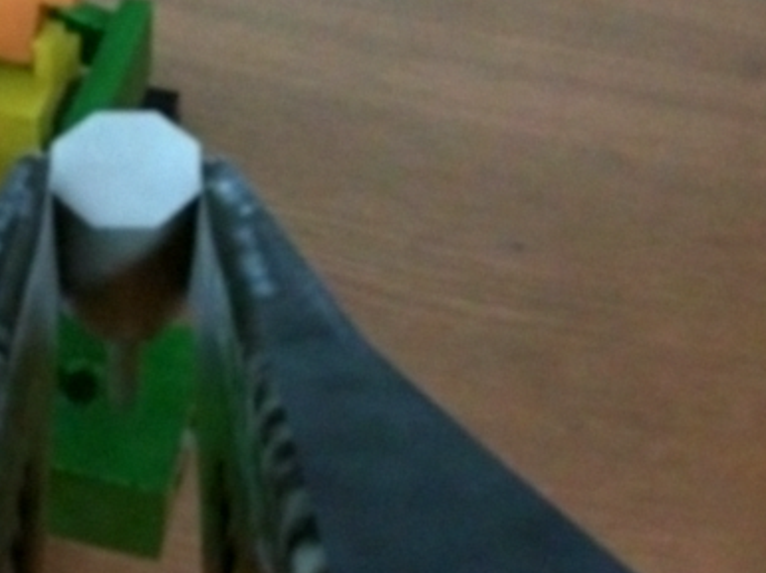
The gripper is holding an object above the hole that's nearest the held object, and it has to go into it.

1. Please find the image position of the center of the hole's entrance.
(80, 383)
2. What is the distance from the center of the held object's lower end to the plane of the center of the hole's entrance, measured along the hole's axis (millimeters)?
3.5 mm
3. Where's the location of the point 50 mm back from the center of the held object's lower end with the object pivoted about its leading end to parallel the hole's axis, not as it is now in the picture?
(125, 160)
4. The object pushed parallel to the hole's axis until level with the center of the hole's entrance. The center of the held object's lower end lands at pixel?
(123, 419)
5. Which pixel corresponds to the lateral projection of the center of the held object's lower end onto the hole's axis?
(79, 370)
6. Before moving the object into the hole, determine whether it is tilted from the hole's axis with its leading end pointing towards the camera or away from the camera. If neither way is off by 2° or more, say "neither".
Away
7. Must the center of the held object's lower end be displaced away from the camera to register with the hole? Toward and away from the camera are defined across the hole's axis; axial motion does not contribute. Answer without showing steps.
Yes
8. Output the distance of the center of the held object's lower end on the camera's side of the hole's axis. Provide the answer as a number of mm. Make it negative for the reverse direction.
6.3
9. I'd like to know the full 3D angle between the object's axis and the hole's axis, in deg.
5°
